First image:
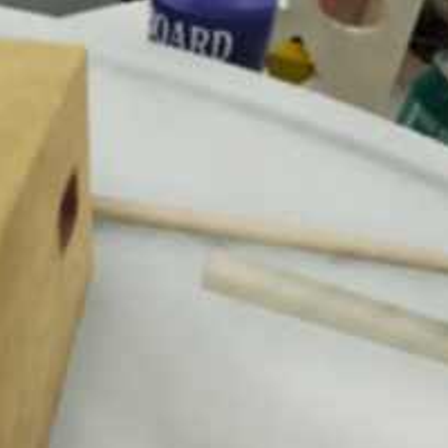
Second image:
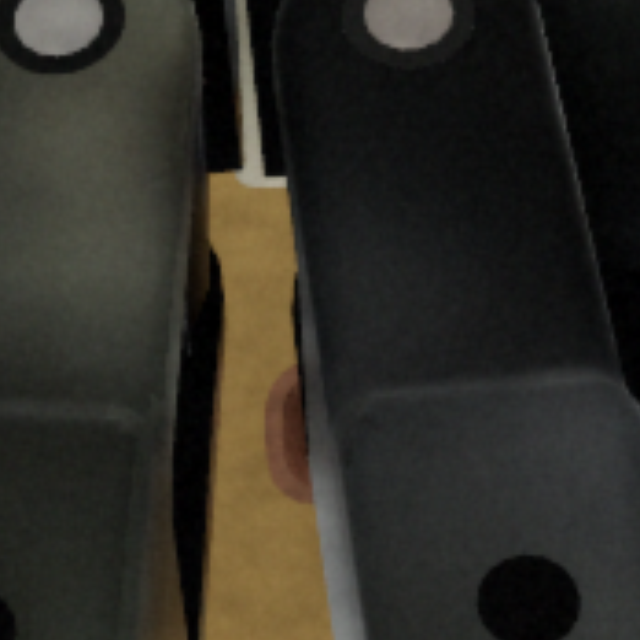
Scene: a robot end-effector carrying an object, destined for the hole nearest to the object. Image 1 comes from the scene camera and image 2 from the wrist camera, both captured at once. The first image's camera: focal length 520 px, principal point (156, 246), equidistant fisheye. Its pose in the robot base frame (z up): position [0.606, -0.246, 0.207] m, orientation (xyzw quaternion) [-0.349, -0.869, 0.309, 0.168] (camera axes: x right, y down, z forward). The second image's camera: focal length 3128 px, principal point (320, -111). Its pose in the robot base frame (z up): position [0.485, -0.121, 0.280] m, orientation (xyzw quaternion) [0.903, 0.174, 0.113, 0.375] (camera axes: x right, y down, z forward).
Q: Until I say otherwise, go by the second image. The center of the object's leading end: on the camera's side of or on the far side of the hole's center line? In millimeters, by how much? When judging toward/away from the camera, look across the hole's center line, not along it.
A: 7.5 mm to the far side

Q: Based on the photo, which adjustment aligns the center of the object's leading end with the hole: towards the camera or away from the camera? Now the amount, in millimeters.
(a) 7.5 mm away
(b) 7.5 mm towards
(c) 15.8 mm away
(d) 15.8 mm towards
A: b

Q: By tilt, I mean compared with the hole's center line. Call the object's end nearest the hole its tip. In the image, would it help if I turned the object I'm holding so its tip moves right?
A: Yes
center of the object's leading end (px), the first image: (206, 267)
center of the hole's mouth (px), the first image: (68, 212)
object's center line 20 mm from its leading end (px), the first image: (323, 304)
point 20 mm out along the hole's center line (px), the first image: (199, 231)
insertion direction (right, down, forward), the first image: [-0.99, -0.15, 0.03]
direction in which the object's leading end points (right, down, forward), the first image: [-0.94, -0.30, 0.16]
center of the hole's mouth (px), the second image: (351, 422)
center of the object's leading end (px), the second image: (275, 155)
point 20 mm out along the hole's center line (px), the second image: (287, 263)
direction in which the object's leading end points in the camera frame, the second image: [0.03, 0.70, 0.72]
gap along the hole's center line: 22.3 mm
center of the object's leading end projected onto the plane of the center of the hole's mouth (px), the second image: (346, 335)
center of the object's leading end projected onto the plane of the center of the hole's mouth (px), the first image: (70, 246)

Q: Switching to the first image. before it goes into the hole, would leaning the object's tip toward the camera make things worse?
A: no

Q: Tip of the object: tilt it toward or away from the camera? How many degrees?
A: Toward, 7°
